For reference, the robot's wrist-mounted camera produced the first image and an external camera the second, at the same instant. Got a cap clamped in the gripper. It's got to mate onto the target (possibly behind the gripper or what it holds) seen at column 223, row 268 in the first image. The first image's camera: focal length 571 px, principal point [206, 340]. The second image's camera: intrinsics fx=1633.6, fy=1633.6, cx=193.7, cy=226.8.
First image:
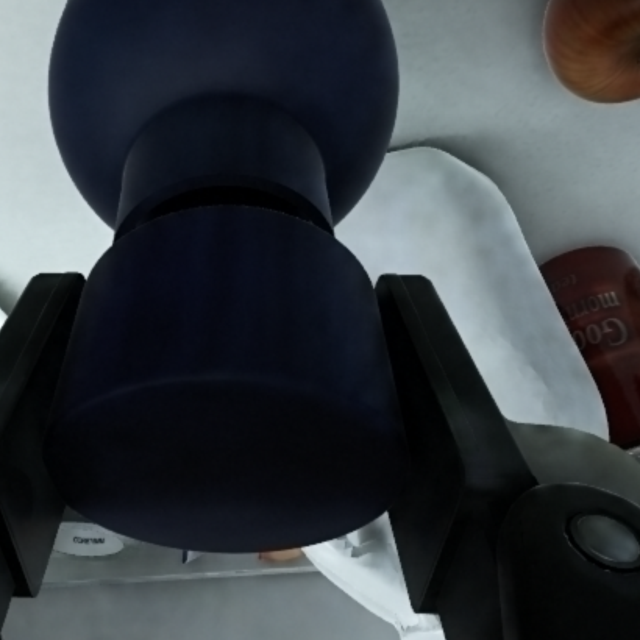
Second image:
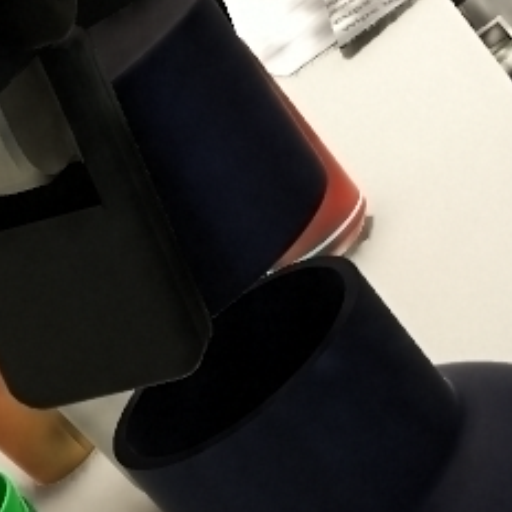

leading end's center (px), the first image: [226, 323]
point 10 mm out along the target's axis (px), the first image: [223, 315]
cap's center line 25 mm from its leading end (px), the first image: [223, 477]
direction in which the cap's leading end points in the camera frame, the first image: [0.04, -0.75, 0.66]
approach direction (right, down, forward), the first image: [0.02, -0.79, 0.61]
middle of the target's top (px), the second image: [232, 358]
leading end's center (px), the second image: [175, 273]
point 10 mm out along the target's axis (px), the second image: [180, 296]
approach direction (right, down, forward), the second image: [0.61, 0.74, 0.28]
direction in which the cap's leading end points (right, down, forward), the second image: [0.55, 0.78, 0.28]
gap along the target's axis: 13 mm
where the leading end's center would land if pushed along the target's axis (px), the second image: [242, 353]
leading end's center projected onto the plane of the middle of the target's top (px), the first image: [226, 261]
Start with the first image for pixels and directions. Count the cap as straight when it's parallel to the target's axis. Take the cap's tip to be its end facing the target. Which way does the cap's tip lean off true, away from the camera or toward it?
Away
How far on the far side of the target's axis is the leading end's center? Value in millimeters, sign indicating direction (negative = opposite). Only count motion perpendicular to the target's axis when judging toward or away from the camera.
-2
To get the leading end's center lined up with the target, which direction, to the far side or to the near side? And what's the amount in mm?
far side, 2 mm
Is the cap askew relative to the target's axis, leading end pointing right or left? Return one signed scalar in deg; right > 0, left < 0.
1
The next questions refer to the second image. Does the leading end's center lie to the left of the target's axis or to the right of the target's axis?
right
